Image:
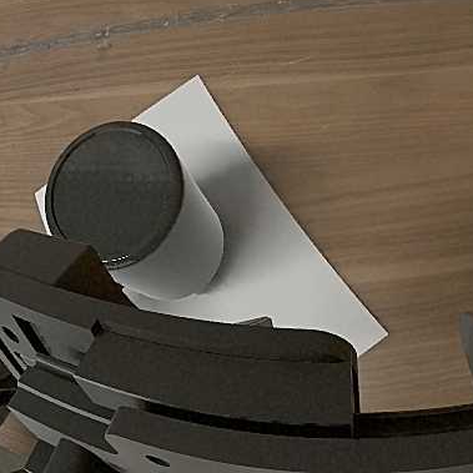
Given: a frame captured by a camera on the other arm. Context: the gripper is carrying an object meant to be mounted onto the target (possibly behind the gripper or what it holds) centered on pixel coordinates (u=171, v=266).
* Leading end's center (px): [167, 242]
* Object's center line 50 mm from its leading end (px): [142, 221]
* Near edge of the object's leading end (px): [222, 255]
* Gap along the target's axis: 20.0 mm
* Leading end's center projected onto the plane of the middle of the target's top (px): [178, 245]
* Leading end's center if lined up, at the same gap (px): [160, 264]

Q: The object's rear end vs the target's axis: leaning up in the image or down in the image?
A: Up

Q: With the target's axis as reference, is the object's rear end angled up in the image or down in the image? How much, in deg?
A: Up, 10°

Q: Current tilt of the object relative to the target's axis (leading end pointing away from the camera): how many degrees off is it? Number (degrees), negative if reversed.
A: 4

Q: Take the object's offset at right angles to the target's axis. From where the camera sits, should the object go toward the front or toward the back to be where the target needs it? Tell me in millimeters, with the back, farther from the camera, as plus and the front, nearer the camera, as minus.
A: +3.3 mm

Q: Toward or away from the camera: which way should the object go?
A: Away from the camera
